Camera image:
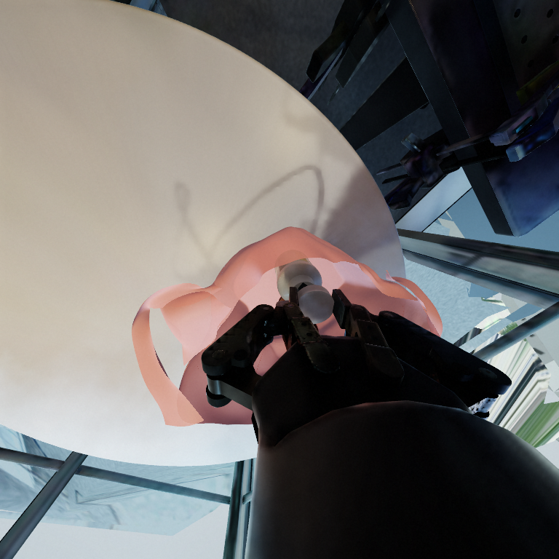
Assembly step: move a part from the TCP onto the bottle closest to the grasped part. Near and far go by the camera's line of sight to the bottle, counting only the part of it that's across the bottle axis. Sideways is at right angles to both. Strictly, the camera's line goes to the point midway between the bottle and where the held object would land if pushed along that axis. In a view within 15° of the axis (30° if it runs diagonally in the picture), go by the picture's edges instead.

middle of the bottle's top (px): [304, 294]
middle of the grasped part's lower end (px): [312, 301]
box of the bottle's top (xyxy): [290, 281, 318, 306]
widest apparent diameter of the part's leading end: 38 px
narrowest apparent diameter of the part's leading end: 31 px
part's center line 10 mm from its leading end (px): [314, 307]
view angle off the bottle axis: 32 deg
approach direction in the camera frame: [-0.07, -0.40, 0.91]
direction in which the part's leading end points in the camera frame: [-0.03, -0.42, 0.91]
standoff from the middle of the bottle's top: 9 mm
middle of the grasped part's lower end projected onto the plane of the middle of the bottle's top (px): [310, 297]
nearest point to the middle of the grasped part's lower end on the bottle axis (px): [306, 299]
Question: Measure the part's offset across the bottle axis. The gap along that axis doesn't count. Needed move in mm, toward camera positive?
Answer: 6 mm
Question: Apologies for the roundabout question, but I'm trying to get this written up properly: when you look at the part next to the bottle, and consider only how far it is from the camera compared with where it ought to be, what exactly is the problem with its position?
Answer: It's too far from the camera
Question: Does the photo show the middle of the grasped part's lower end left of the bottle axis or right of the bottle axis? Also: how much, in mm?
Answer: 5 mm right
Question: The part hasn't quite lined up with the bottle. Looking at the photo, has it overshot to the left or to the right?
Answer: It has overshot to the right.
